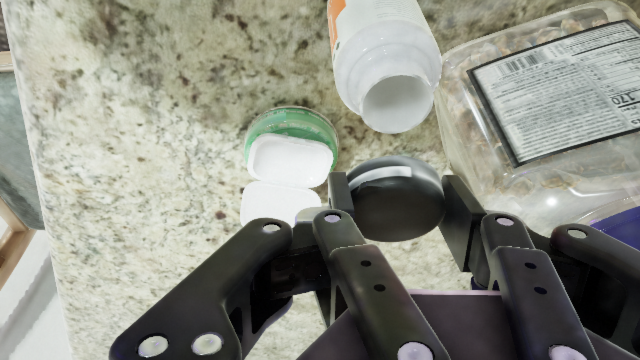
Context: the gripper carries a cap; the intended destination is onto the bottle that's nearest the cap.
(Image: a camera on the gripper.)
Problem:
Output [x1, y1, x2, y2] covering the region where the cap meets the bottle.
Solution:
[280, 0, 550, 270]
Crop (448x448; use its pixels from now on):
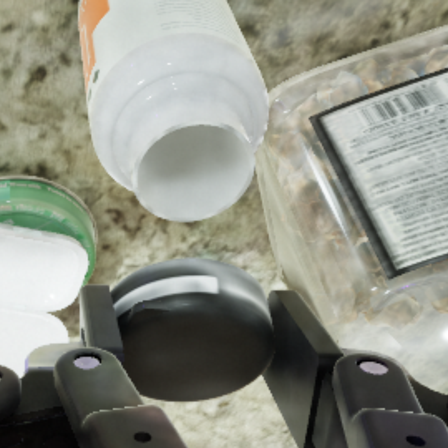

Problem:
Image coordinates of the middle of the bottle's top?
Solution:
(192, 174)

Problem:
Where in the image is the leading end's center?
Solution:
(183, 312)

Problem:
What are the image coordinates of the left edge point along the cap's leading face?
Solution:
(104, 325)

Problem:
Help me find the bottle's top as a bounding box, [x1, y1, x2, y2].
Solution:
[131, 120, 254, 221]

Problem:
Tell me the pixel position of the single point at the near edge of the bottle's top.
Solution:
(181, 122)

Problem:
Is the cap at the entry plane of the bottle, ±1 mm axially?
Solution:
No

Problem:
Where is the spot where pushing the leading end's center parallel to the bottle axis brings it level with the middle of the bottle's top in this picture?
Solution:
(165, 229)

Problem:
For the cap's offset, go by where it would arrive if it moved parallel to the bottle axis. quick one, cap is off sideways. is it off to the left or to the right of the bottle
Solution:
to the left

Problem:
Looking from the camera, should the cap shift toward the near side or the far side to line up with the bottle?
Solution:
Near side

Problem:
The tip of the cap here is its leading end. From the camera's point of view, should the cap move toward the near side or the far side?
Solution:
Toward the near side.

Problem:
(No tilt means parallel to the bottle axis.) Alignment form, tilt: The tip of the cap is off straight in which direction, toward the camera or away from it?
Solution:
The tip is off straight by 3° toward the camera.

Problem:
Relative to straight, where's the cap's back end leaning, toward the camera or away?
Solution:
It's leaning away from the camera.

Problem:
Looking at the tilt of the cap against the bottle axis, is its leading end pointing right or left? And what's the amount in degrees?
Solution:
Right, 5°

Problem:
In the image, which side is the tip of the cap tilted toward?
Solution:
Right

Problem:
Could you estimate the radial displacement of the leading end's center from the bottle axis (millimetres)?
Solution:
19 mm
